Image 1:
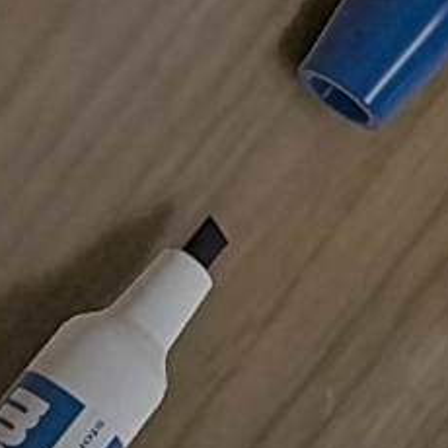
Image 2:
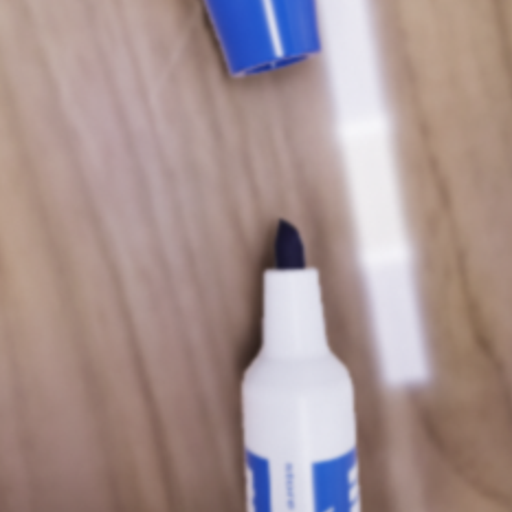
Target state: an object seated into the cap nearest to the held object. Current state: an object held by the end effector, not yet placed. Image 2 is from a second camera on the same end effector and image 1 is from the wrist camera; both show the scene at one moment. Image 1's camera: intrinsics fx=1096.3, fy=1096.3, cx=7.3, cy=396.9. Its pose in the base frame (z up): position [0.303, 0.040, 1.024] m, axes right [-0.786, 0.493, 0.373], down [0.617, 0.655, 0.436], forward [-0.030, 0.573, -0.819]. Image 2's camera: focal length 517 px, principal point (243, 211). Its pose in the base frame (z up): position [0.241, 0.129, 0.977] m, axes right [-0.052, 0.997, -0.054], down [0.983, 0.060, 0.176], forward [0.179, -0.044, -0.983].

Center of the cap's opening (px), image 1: (338, 100)
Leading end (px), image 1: (218, 219)
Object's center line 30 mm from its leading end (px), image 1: (95, 373)
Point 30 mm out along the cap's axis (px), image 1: (210, 261)
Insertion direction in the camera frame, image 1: [0.61, -0.78, -0.14]
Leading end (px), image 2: (284, 217)
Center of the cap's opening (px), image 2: (276, 65)
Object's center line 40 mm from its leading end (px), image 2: (297, 460)
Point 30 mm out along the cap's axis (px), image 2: (316, 240)
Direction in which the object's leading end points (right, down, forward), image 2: [-0.05, -1.00, 0.05]
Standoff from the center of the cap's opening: 25 mm
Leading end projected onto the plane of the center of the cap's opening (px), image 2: (249, 71)
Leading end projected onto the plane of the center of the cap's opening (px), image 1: (326, 83)
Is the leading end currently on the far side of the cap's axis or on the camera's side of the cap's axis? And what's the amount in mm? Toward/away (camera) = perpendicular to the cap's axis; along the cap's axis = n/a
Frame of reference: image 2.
Camera's side, 1 mm
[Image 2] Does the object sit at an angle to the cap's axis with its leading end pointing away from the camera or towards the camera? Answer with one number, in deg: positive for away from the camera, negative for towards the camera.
13
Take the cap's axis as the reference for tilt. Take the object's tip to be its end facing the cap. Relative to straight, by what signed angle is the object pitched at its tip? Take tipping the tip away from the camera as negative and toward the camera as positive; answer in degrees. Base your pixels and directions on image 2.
-13°
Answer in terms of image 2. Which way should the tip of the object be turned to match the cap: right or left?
Left
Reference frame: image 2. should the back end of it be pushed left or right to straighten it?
right
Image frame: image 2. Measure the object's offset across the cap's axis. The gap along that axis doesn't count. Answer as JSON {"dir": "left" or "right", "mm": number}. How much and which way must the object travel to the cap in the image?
{"dir": "right", "mm": 4}
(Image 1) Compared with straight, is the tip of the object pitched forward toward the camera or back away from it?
The tip is pitched back away from the camera.
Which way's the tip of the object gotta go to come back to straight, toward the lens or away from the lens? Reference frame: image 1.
Toward
